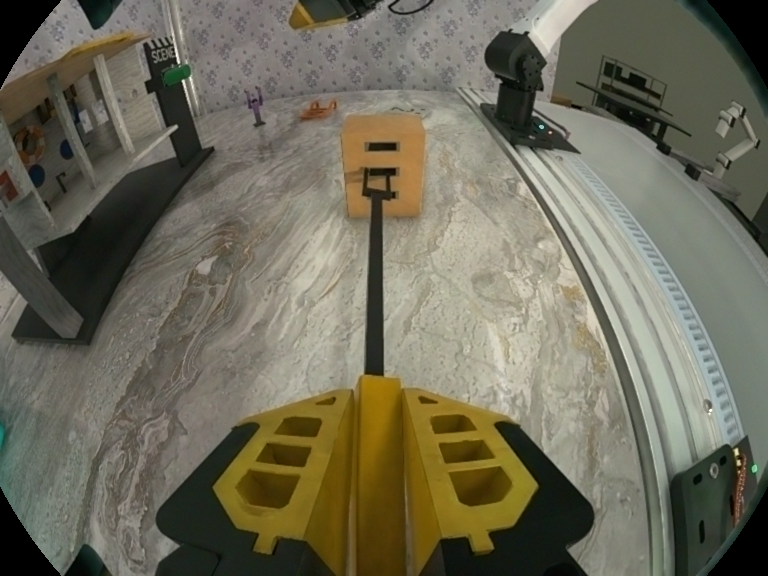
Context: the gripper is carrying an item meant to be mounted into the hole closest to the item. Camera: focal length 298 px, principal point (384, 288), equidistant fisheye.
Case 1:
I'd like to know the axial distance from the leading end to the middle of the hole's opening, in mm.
0.5 mm
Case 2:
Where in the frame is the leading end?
(377, 172)
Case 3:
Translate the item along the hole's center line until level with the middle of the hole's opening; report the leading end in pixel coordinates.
(377, 172)
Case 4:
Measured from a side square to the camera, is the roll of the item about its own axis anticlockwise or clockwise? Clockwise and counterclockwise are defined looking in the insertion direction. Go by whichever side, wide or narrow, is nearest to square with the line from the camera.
clockwise
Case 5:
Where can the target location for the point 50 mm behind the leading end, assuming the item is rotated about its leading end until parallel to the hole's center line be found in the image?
(376, 209)
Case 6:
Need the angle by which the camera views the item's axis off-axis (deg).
26.3°
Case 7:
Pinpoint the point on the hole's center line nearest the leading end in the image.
(382, 172)
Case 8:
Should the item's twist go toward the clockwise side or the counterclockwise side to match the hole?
counterclockwise
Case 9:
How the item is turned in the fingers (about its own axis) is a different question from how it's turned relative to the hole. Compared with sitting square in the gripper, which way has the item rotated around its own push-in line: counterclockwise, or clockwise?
It has rotated clockwise, by 12.7 degrees.
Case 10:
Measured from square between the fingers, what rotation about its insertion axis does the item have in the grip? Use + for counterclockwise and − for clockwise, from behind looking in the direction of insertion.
-12.7°
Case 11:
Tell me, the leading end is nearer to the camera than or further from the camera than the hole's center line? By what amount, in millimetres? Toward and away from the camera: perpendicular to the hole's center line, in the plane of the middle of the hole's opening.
further, 0.2 mm
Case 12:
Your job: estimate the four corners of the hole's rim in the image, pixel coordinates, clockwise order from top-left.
(368, 168), (396, 168), (396, 175), (369, 176)
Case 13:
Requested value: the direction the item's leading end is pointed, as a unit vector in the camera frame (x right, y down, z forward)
[-0.01, -0.75, 0.66]
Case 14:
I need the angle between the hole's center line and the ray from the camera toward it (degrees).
26.9°
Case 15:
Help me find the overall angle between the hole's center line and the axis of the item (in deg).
0.7°
